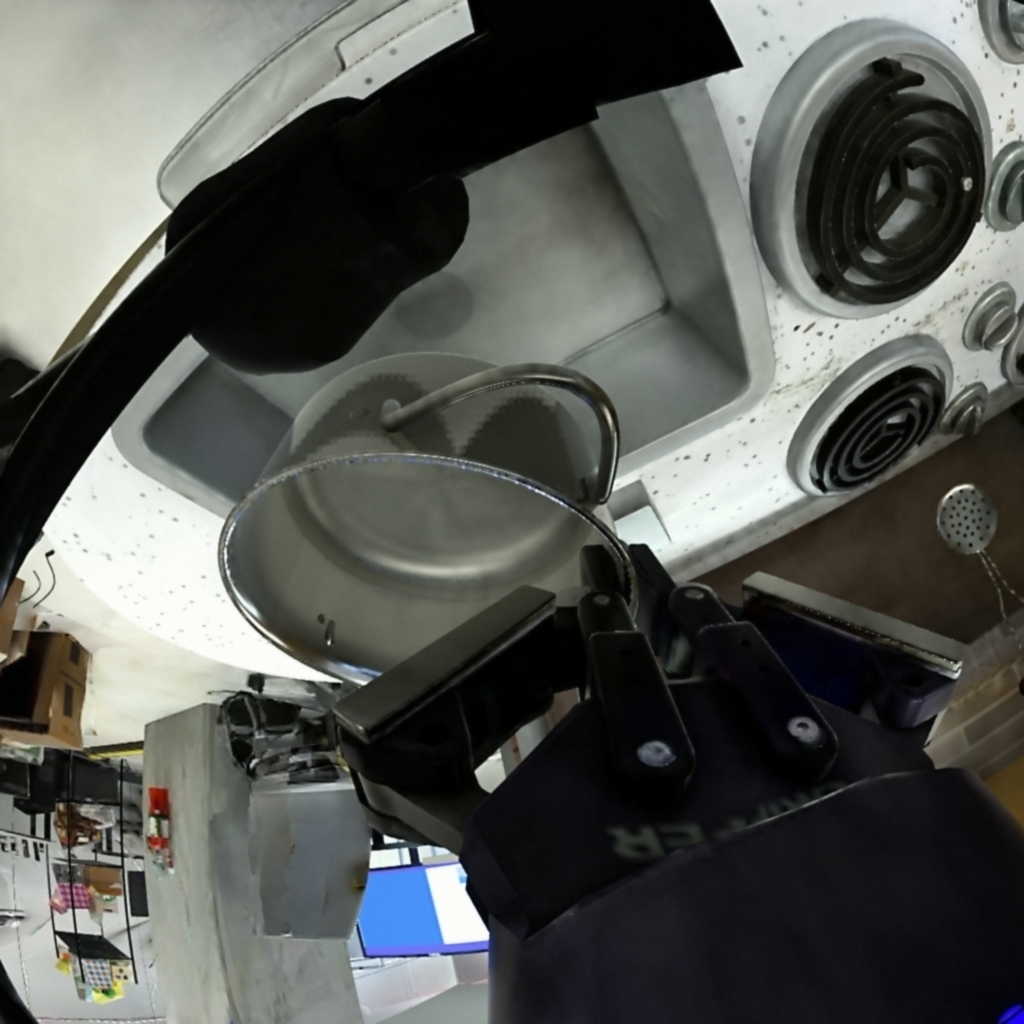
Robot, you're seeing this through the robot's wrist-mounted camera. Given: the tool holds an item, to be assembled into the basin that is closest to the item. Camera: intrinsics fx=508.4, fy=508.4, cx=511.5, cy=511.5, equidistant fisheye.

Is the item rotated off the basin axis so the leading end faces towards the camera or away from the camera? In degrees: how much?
8° away
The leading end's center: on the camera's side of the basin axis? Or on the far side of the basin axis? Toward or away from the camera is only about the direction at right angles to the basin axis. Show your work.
Leading end at (440, 478), basin at (458, 400)
Gap along the axis ≈ 21.7 mm
Pushed straight in, it lands at (435, 438)
Its miss has a component of 33.3 px away from the camera
Scale that way ≈ 1.84 px/mm
Offset = 33.3 / 1.84 = 18.1 mm
So: far side
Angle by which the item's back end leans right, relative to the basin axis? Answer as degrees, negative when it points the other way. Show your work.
Leading end at (440, 478)
50 mm back along its center line: (426, 586)
If it were straight, that would be at (458, 594)
The difference has a component of 29.4 px left
At about 3.1 px/mm, that's 29.4 / 3.1 = 9.5 mm
Its back end leans asin(9.5 / 50) = 11° that way, so its leading end points right
So: -11
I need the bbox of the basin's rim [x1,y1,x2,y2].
[129, 57, 753, 582]
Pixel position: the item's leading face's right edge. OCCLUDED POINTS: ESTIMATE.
(577, 473)
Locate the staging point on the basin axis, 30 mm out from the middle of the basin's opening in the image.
(470, 457)
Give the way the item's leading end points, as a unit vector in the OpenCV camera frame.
[0.00, -0.72, 0.69]
